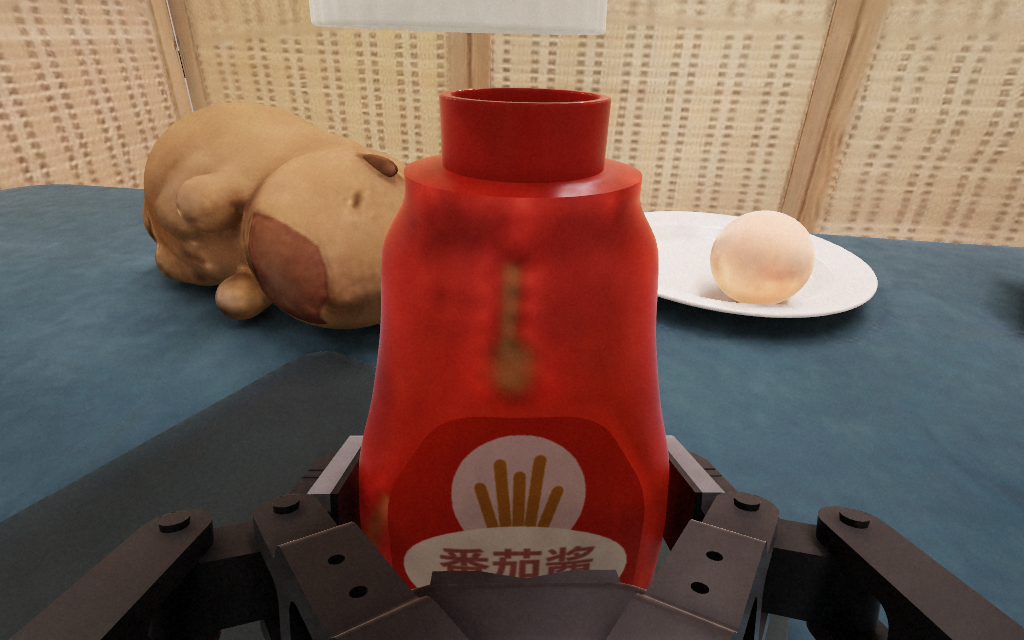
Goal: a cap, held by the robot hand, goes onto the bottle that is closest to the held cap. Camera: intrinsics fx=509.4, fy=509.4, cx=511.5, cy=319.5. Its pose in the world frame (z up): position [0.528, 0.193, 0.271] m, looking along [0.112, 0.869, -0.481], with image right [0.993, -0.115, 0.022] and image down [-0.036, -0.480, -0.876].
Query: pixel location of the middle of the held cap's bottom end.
(462, 30)
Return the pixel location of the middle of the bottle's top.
(524, 94)
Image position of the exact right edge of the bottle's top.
(610, 95)
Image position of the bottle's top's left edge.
(437, 92)
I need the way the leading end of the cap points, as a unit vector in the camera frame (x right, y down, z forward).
[-0.03, 0.88, 0.48]
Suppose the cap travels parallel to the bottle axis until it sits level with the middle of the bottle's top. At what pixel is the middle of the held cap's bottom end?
(463, 103)
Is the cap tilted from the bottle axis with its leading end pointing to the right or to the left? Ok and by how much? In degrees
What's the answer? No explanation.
0.2 degrees left
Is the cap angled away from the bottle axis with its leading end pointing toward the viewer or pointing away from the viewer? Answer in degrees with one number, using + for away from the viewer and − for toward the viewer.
-0.1
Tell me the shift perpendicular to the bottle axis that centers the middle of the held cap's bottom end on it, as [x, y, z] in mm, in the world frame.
[11.2, 15.9, 0.0]
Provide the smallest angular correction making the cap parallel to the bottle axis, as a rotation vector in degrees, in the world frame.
[0, 0, 0]
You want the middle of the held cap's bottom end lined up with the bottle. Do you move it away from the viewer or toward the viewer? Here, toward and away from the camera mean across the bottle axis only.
away
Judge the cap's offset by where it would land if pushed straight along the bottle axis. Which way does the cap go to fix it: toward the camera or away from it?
Away from the camera, 16.9 mm.
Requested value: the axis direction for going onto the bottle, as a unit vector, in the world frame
[0.00, 0.00, -1.00]
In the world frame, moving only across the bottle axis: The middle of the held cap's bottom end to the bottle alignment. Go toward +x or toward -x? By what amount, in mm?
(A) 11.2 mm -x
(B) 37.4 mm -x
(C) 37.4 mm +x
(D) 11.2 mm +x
D
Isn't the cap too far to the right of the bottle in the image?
No
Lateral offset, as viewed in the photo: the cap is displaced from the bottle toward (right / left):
Left
